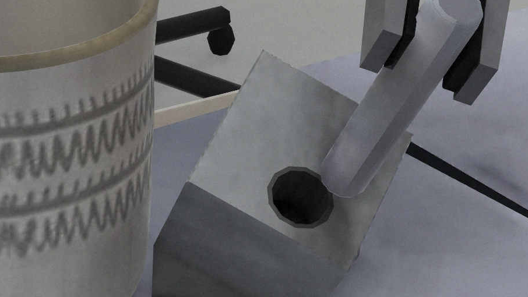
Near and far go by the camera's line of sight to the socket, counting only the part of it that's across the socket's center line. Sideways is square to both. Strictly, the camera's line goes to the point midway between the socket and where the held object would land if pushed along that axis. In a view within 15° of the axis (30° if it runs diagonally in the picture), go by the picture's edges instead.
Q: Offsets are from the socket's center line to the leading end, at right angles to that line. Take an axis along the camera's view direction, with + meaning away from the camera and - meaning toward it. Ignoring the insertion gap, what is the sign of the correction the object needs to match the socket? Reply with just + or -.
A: -

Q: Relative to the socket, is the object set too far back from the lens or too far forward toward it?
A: Too far back from the lens, 3.9 mm.

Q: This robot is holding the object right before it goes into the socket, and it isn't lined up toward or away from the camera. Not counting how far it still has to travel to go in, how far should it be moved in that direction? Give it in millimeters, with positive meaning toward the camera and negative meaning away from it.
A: +3.9 mm

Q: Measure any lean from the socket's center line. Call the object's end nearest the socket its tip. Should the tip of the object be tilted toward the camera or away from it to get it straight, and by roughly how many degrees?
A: Away from the camera, 4.7°

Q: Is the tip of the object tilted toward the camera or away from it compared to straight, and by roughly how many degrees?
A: Toward the camera, 4.7°

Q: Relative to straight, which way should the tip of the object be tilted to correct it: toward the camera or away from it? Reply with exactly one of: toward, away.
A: away

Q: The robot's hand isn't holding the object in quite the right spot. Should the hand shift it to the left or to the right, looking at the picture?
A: It should shift it to the left.

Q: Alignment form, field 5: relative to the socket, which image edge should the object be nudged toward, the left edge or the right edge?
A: Left edge

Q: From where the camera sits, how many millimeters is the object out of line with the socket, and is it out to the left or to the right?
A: 5.5 mm, to the right
